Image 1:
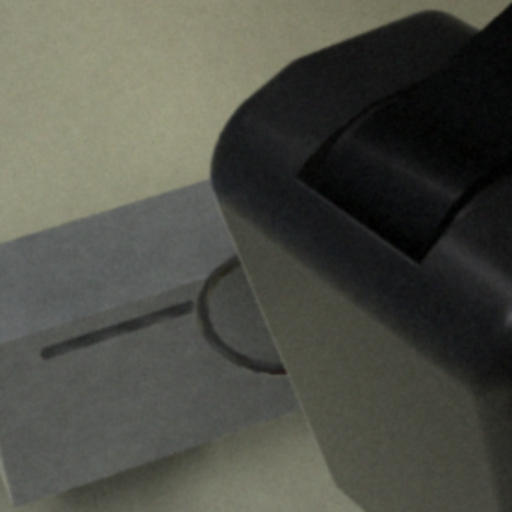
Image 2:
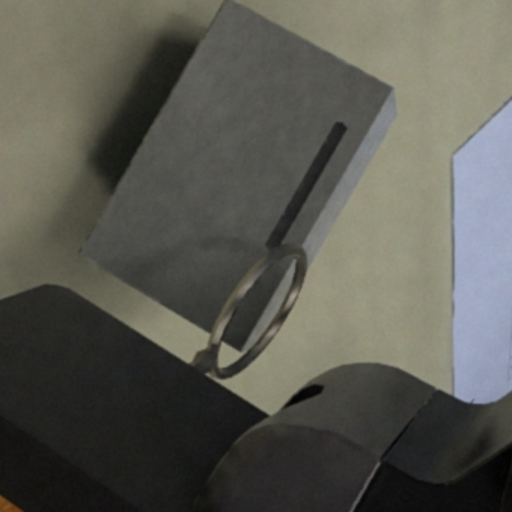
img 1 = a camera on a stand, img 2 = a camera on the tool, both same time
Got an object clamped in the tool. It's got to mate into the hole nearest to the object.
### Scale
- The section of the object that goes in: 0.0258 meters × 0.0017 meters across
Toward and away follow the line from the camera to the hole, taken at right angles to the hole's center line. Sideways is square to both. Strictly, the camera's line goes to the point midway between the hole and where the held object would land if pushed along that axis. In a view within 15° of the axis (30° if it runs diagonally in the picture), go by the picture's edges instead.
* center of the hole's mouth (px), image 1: x=118, y=329
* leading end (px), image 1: x=220, y=265
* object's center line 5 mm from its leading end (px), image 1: x=242, y=282
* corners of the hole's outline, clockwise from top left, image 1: x=39, y=349, x=194, y=298, x=196, y=310, x=41, y=361
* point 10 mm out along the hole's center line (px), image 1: x=139, y=366
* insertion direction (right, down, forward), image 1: [-0.32, -0.53, 0.79]
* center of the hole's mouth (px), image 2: x=306, y=186
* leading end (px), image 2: x=295, y=293
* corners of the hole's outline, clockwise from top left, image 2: x=337, y=119, x=349, y=125, x=275, y=254, x=263, y=247
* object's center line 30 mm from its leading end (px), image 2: x=200, y=340
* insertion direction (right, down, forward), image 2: [0.11, 0.06, 0.99]
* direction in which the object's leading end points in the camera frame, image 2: [0.45, -0.19, 0.87]
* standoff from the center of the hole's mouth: 3 mm
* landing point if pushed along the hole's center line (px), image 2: x=297, y=293
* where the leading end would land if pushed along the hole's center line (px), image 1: x=213, y=256

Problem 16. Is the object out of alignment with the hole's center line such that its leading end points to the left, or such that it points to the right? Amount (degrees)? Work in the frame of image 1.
left, 18°

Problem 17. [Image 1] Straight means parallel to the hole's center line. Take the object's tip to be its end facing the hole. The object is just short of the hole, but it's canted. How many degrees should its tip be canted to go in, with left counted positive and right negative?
-18°

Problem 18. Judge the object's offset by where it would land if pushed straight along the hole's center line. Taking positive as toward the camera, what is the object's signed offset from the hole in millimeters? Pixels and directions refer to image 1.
+2 mm

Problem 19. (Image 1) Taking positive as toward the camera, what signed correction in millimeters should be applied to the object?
-2 mm

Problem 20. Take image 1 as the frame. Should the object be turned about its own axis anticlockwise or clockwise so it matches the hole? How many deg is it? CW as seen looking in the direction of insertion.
clockwise, 1°

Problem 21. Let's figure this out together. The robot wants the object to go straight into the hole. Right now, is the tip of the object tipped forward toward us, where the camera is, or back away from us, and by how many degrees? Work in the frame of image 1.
Forward toward us, 18 degrees.

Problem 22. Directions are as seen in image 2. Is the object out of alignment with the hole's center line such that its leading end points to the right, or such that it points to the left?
right

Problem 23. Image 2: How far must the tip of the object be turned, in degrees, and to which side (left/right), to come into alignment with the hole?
21 degrees, left
